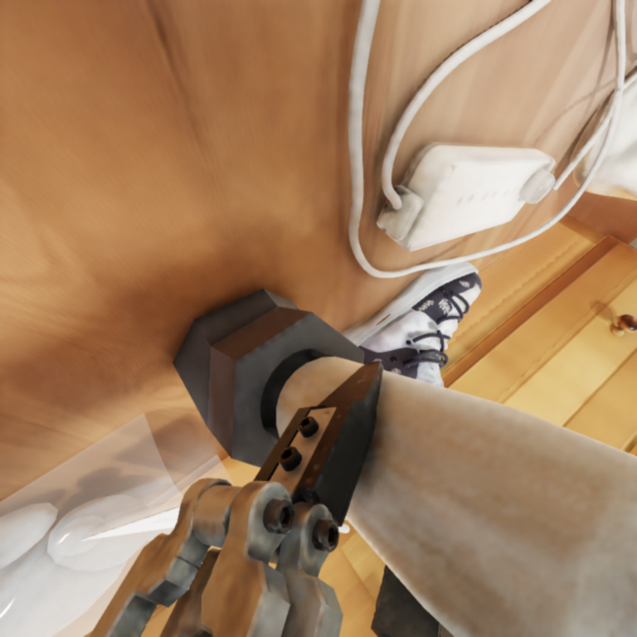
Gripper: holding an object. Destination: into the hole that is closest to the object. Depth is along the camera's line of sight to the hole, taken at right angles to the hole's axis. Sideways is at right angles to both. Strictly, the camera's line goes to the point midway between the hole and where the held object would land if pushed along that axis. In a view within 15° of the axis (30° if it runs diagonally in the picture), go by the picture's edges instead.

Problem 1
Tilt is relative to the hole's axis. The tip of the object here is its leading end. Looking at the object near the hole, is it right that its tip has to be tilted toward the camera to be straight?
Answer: Yes
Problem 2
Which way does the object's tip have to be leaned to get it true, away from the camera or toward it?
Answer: Toward
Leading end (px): (323, 407)
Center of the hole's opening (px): (306, 398)
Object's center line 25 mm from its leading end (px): (349, 423)
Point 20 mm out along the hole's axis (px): (328, 410)
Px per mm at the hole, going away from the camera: 1.4
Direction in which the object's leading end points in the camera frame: [-0.45, -0.04, 0.89]
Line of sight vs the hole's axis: 39°
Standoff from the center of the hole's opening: 14.6 mm
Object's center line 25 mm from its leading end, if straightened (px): (356, 426)
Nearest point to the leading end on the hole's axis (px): (322, 407)
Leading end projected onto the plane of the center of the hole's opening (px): (308, 398)
